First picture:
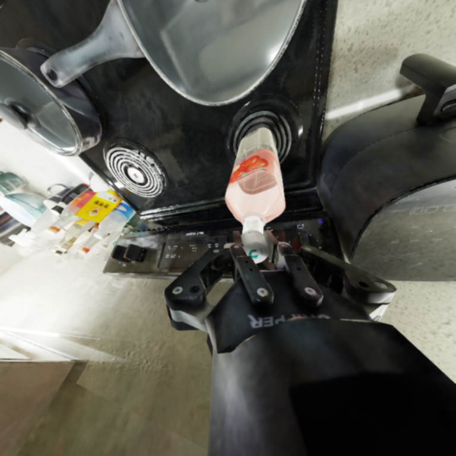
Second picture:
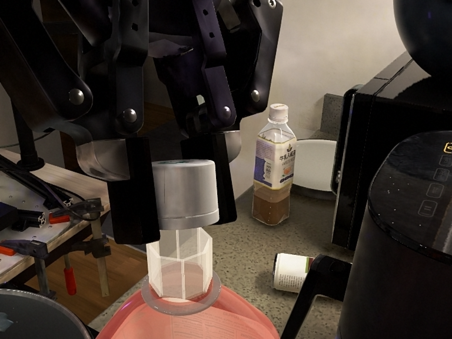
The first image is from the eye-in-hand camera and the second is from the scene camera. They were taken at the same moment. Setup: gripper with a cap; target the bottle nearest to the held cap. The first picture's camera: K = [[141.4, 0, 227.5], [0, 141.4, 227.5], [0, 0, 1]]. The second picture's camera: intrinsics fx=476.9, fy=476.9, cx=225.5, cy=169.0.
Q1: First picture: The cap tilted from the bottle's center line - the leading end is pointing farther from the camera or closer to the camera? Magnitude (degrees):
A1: 18.7° farther
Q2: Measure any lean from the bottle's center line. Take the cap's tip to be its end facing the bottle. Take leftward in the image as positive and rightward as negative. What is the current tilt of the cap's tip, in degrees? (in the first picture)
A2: 12.2°
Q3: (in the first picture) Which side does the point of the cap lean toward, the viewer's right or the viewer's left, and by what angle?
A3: The viewer's left, 12.2°
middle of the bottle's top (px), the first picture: (252, 234)
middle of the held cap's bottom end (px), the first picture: (251, 240)
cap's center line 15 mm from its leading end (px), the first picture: (254, 248)
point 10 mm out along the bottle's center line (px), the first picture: (251, 241)
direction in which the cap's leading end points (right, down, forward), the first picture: [-0.03, -0.50, 0.87]
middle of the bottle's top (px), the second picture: (179, 240)
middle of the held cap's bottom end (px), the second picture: (178, 221)
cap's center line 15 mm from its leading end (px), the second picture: (176, 183)
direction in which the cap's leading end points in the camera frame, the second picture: [0.05, 0.99, 0.10]
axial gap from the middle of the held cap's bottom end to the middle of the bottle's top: 9 mm
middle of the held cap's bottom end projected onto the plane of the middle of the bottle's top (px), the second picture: (179, 241)
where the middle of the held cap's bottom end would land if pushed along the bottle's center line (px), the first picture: (252, 234)
